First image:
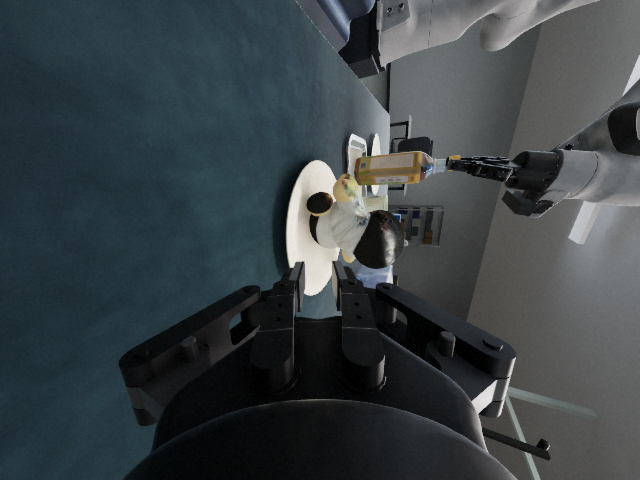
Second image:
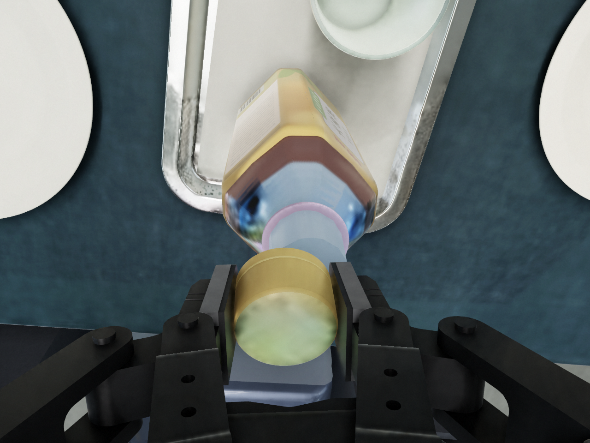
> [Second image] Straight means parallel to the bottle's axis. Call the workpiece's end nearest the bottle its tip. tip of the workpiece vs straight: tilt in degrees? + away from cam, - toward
-4.8°
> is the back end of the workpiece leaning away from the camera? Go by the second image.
yes
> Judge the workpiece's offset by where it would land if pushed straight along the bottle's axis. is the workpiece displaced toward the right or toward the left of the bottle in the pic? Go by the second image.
toward the left
